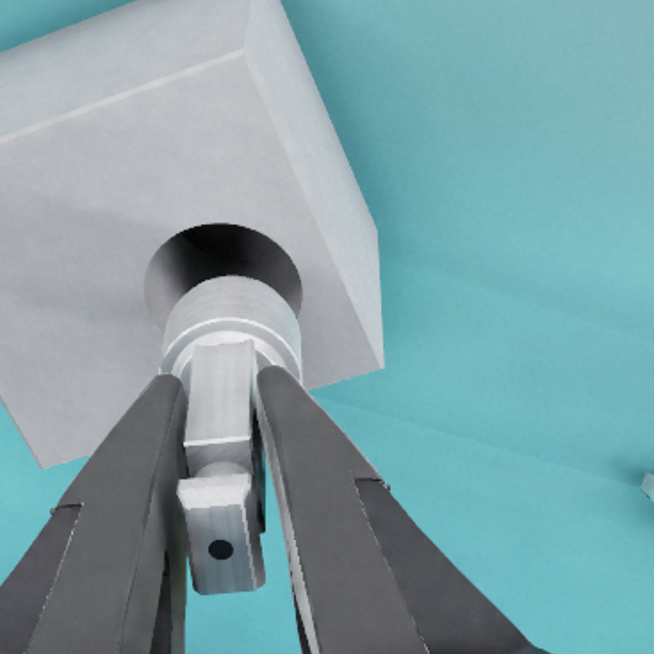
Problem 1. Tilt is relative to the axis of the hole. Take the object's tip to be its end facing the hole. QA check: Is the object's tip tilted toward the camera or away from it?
The tip is tilted 6° away from the camera.
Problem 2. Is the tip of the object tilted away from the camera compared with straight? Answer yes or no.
yes
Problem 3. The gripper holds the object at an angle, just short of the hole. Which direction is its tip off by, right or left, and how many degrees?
Left, 2 degrees
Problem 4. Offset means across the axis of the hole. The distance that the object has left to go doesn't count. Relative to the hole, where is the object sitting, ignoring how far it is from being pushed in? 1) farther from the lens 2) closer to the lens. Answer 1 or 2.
2
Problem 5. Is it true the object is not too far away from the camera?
Yes
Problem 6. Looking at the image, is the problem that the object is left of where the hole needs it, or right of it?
It's right of it.
